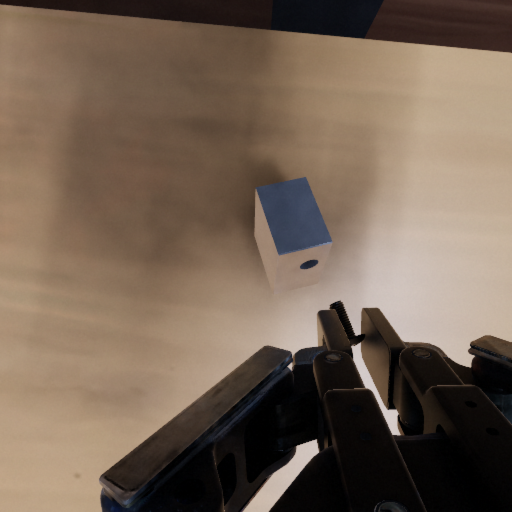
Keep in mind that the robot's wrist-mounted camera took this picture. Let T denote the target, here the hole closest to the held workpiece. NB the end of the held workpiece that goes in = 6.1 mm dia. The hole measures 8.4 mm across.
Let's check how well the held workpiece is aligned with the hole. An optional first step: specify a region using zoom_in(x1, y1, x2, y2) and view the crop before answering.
zoom_in(240, 220, 400, 380)
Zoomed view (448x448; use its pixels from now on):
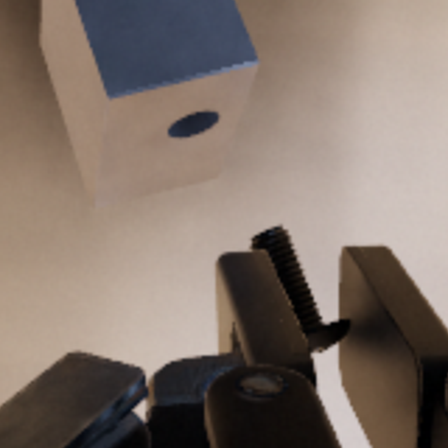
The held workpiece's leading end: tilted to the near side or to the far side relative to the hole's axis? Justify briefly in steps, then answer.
If it were straight, the held workpiece would be seen about 73° from end-on
It's seen about 81° from end-on
Its back end leans 81 - 73 = 8° to the far side, so its leading end points to the near side
Final answer: Near side
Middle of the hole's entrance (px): (193, 124)
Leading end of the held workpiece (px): (266, 231)
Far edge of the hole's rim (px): (197, 134)
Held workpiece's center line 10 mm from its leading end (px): (291, 296)
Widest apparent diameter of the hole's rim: 55 px
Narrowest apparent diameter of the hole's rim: 21 px
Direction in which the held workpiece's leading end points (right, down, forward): [-0.30, -0.90, 0.31]
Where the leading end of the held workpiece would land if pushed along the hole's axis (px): (218, 109)
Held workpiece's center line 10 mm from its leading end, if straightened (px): (290, 295)
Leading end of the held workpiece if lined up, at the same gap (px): (238, 245)
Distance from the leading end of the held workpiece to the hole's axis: 5.0 mm
